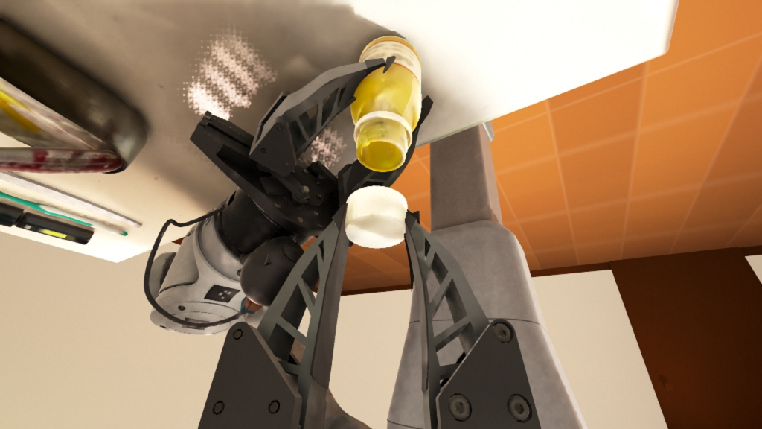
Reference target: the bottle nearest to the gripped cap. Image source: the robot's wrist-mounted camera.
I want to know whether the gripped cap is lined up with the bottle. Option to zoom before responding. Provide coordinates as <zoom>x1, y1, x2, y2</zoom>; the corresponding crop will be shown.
<zoom>310, 80, 450, 220</zoom>
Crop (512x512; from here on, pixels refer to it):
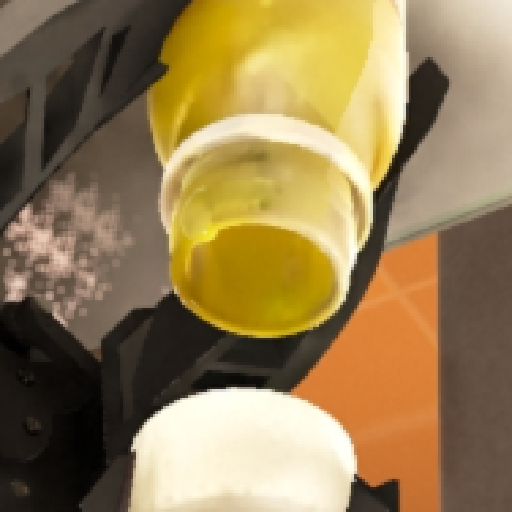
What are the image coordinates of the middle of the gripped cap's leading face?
(243, 462)
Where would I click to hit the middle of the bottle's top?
(253, 280)
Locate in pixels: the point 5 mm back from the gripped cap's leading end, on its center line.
(242, 490)
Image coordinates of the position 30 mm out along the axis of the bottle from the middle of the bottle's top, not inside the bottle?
(235, 457)
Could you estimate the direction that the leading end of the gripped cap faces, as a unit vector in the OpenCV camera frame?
[0.00, -0.80, 0.59]
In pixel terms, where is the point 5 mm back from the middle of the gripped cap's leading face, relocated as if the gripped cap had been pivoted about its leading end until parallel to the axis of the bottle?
(239, 492)
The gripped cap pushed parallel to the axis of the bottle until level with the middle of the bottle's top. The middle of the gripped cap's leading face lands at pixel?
(256, 330)
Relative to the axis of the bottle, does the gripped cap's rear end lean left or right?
right
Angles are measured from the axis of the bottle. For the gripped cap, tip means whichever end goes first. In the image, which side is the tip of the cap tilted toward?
Left
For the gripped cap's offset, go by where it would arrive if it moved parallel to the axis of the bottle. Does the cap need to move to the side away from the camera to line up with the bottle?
No
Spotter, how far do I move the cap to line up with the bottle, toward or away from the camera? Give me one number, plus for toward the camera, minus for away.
+11 mm
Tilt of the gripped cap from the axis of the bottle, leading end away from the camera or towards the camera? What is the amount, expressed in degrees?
7° away
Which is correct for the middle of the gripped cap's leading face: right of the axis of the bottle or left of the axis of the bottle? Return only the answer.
right
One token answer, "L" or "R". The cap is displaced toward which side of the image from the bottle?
R
